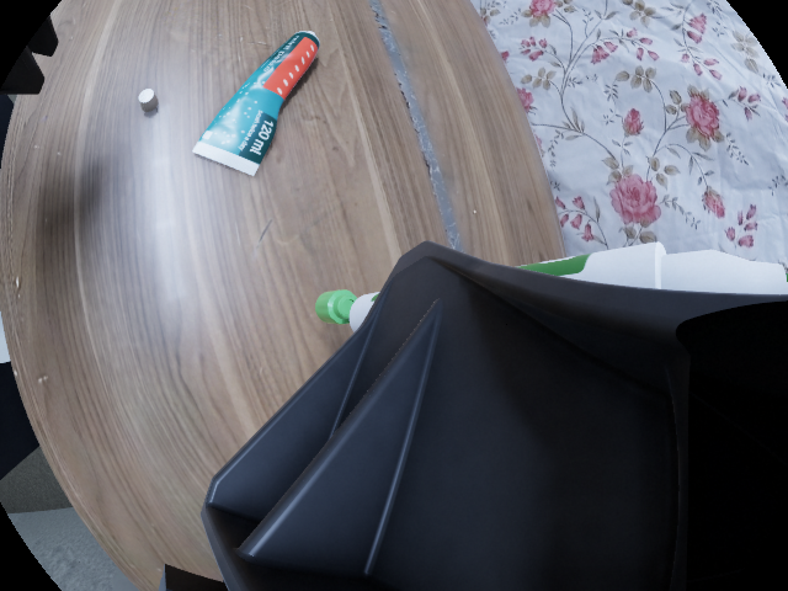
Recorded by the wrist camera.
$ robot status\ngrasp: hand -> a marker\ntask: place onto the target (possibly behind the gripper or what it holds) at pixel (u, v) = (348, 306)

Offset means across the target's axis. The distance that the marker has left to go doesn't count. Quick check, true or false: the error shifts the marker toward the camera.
True
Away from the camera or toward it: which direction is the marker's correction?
Away from the camera.
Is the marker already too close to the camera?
Yes
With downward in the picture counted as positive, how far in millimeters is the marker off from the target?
+4 mm
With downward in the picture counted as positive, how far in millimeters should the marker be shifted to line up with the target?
-4 mm
